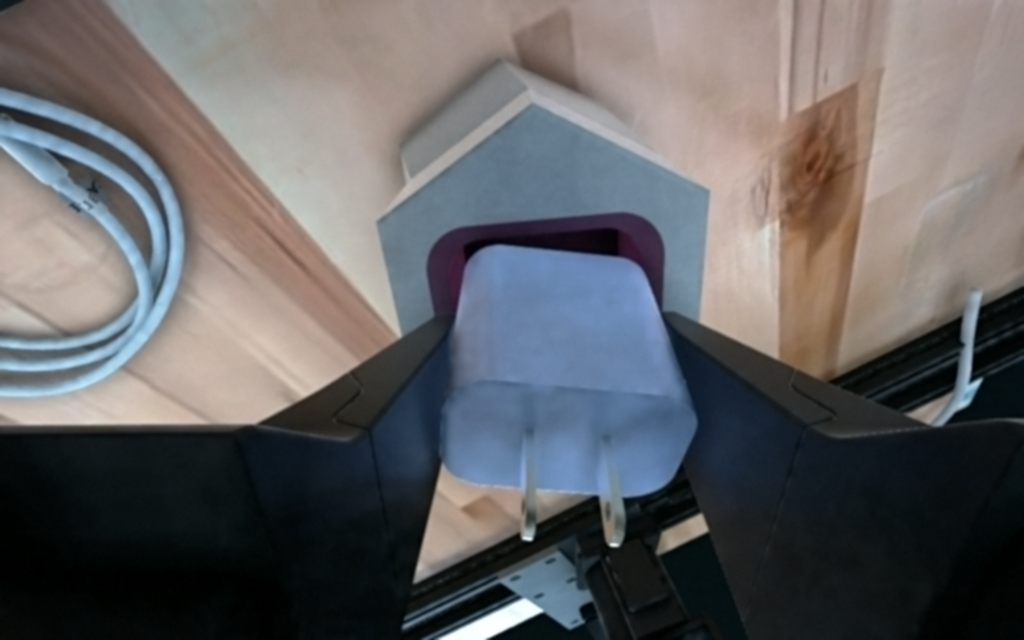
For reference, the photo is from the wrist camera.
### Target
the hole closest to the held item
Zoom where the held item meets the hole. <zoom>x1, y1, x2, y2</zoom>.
<zoom>400, 210, 830, 640</zoom>
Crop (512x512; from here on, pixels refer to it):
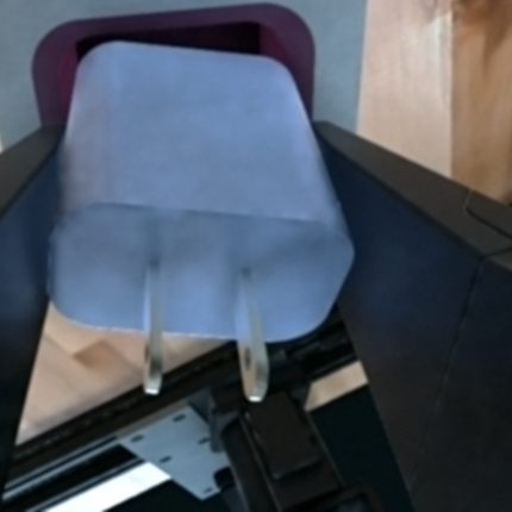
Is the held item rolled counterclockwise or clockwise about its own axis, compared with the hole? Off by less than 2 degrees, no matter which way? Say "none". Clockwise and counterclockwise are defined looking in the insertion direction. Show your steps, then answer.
Across its leading end, its midline runs from (75,97) to (284,118)
Matched to the hole, that would run from (76,115) to (288,99)
So it's rolled about 12° clockwise
Final answer: Clockwise
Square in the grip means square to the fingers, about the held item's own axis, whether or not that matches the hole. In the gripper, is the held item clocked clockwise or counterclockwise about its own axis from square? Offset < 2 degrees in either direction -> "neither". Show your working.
Across its leading end, its midline runs from (75,97) to (284,118)
Square in the fingers, that would run from (75,108) to (287,107)
So it's rolled about 7° clockwise
Final answer: Clockwise
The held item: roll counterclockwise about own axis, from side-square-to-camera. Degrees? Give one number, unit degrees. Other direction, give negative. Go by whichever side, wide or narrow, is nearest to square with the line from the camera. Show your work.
Across its leading end, its midline runs from (75,97) to (284,118)
Square to the camera, that would run from (76,117) to (288,97)
So it's rolled about 13° clockwise
Final answer: -13
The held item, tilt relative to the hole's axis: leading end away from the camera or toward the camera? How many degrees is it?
9 degrees toward
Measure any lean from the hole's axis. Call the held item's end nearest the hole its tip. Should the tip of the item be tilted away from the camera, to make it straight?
Yes
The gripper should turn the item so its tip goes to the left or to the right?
So the tip goes to the left.
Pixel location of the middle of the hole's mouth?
(174,101)
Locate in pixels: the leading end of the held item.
(181,107)
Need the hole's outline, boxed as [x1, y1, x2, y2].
[57, 21, 288, 171]
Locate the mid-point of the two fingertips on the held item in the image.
(174,149)
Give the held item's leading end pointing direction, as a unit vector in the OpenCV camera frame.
[0.01, -0.60, 0.80]
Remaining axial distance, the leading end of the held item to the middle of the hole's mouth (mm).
3.7 mm
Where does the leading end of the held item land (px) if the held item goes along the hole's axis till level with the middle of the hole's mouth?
(179,99)
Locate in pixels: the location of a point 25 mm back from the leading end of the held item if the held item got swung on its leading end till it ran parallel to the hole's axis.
(190,174)
